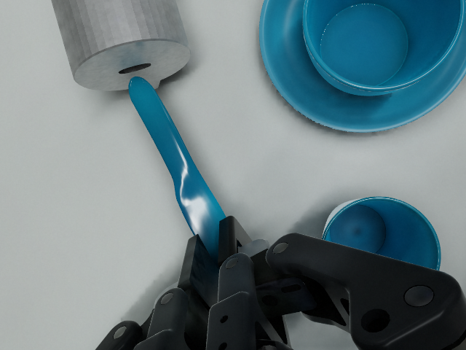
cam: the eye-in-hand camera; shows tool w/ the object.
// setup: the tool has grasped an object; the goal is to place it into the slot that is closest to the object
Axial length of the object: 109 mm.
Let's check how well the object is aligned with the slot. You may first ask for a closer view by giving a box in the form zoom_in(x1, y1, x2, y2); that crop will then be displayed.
zoom_in(60, 40, 190, 170)
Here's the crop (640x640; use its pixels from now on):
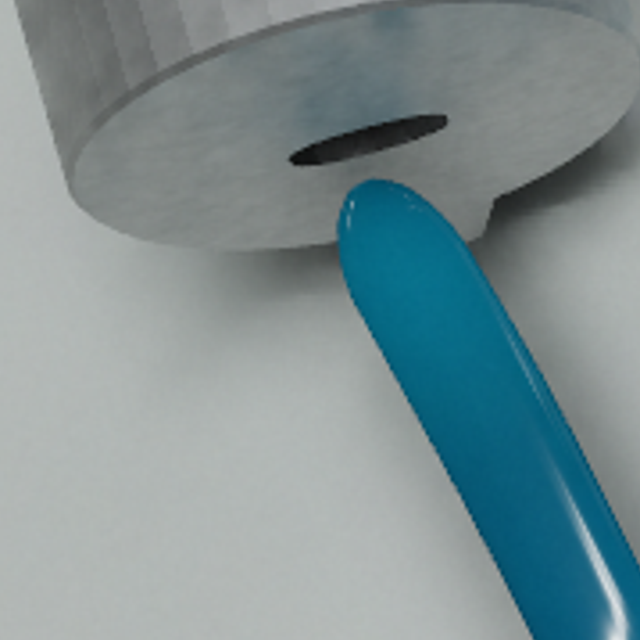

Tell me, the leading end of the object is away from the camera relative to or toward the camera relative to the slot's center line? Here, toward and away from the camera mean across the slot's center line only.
away

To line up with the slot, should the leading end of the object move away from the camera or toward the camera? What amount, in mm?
toward, 4.6 mm

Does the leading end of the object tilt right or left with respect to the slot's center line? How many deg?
left, 11.6°

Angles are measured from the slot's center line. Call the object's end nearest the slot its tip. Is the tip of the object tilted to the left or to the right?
The tip is tilted to the left.
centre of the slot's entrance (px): (369, 140)
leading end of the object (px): (363, 186)
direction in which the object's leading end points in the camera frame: [-0.47, -0.88, 0.01]
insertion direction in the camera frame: [-0.29, -0.96, 0.04]
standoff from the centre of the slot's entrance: 2.3 mm
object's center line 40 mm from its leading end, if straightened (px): (484, 601)
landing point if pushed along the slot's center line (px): (356, 162)
